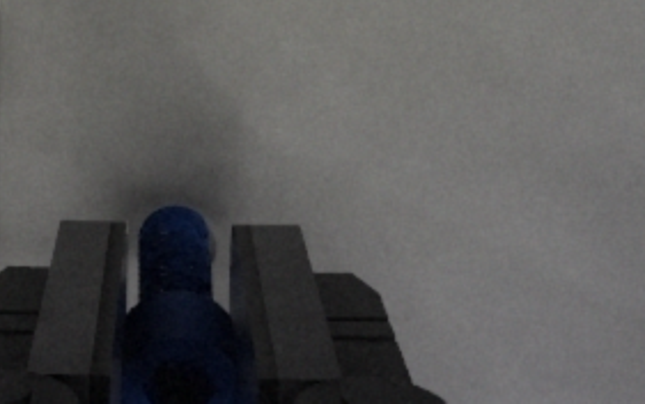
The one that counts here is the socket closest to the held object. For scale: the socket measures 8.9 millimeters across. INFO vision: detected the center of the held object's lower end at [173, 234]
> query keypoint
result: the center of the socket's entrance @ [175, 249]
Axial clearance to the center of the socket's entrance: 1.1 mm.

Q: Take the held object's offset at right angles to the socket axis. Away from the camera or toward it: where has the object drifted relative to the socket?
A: Toward it

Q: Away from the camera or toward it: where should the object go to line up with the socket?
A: Away from it

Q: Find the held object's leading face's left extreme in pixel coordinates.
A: [138, 234]

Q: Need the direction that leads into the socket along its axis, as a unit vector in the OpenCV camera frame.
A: [-0.01, -0.47, 0.88]

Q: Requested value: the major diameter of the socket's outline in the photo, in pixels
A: 80 px

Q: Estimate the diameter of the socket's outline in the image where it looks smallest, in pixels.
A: 63 px

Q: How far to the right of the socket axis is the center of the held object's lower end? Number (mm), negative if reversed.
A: 0

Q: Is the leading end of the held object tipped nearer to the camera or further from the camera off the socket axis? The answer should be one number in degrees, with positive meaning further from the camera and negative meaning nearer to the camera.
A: 5

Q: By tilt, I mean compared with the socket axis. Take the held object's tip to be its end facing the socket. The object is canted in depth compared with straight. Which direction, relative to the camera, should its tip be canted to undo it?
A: Toward the camera
